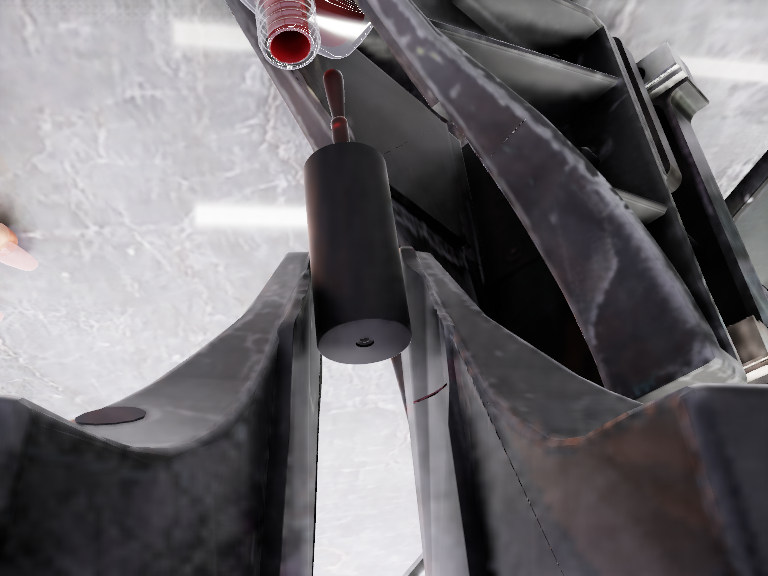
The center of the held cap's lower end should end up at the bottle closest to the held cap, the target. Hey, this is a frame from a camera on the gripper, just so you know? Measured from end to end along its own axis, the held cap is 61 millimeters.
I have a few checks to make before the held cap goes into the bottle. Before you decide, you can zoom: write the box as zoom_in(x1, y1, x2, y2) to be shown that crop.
zoom_in(190, 0, 400, 210)
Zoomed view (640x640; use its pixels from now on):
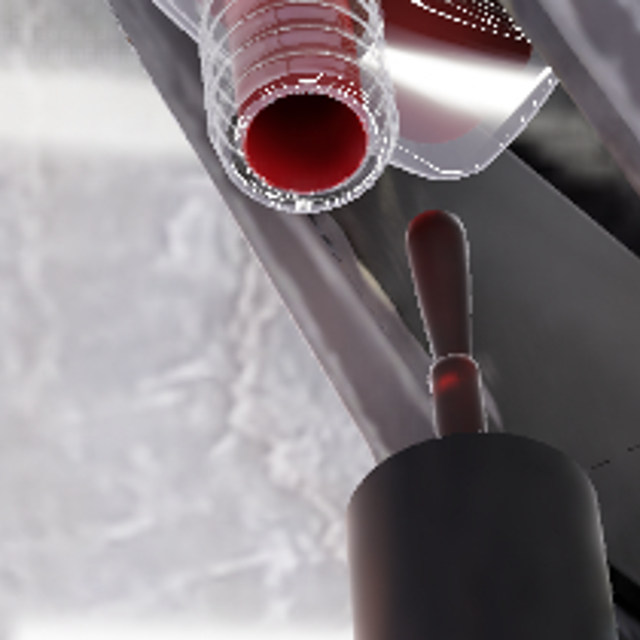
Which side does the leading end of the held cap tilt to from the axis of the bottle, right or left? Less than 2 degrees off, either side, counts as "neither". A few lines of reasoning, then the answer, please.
Leading end at x=434, y=226
30 mm back along its center line: x=476, y=584
If it were straight, that would be at x=482, y=576
The difference has a component of 7.0 px left
At about 17.22 px/mm, that's 7.0 / 17.22 = 0.4 mm
Its rear end leans asin(0.4 / 30) = 1° that way, so its leading end points right
=> neither
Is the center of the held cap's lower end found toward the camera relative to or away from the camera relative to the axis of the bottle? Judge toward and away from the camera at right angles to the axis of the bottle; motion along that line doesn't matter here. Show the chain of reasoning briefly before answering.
Leading end at x=434, y=226, bottle at x=305, y=144
Gap along the axis ≈ 0.4 mm
Pushed straight in, it lands at x=434, y=222
Its miss has a component of 90.6 px away from the camera
Scale that way ≈ 12.53 px/mm
Offset = 90.6 / 12.53 = 7.2 mm
=> Away
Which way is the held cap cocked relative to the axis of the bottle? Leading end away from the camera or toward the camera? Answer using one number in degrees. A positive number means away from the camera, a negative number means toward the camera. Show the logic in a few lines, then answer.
If it were straight, the held cap would be seen about 41° from end-on
It's seen about 42° from end-on
Its rear end leans 42 - 41 = 1° away from the camera, so its leading end points toward the camera
=> -1
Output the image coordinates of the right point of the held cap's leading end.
x=464, y=223
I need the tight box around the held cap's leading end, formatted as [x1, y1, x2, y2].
[405, 203, 464, 248]
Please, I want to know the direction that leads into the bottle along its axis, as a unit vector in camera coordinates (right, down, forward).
[-0.13, -0.82, 0.55]
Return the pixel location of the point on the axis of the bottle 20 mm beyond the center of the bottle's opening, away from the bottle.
x=327, y=372
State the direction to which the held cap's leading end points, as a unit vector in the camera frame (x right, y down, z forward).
[-0.11, -0.84, 0.54]
